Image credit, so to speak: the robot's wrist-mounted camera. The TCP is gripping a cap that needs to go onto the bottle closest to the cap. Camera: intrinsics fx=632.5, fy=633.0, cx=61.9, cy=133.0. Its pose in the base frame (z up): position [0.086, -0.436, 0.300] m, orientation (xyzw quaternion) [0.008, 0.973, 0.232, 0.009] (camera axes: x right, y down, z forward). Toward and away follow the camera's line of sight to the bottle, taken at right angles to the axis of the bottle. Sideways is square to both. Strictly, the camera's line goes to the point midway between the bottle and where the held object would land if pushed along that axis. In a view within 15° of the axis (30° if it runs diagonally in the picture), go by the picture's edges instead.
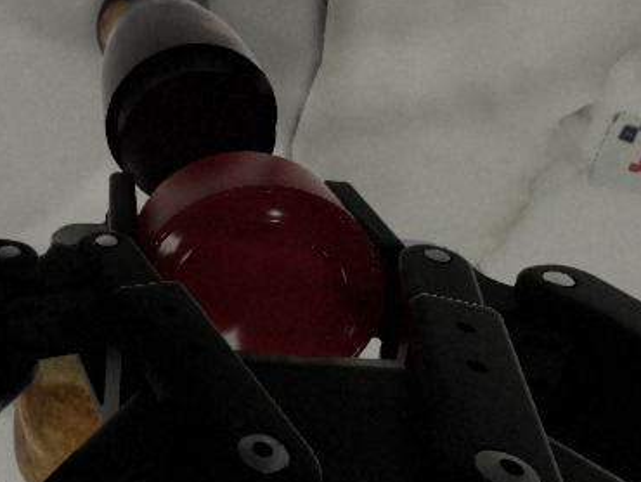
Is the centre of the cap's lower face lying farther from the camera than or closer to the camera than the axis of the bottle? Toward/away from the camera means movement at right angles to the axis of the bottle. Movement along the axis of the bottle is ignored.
farther
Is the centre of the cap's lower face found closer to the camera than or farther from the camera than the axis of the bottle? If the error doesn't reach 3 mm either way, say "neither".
farther
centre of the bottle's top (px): (197, 143)
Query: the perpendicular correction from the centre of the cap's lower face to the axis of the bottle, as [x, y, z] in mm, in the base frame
[4.4, -11.3, 0.0]
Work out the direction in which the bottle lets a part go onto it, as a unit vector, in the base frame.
[0.00, 0.00, -1.00]
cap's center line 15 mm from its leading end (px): (250, 285)
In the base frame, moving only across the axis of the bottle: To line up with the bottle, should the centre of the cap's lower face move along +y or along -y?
-y
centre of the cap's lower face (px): (237, 251)
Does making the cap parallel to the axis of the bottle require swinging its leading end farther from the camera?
no
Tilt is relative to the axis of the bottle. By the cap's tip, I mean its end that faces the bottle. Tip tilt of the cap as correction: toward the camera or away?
As correction, the tip should be tilted 10° toward the camera.
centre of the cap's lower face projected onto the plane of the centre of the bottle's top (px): (210, 178)
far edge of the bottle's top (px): (220, 203)
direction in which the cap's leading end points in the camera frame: [0.08, -0.30, 0.95]
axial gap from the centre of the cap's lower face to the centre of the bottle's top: 33 mm
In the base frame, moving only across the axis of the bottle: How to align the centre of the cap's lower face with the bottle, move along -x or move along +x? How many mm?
4 mm +x
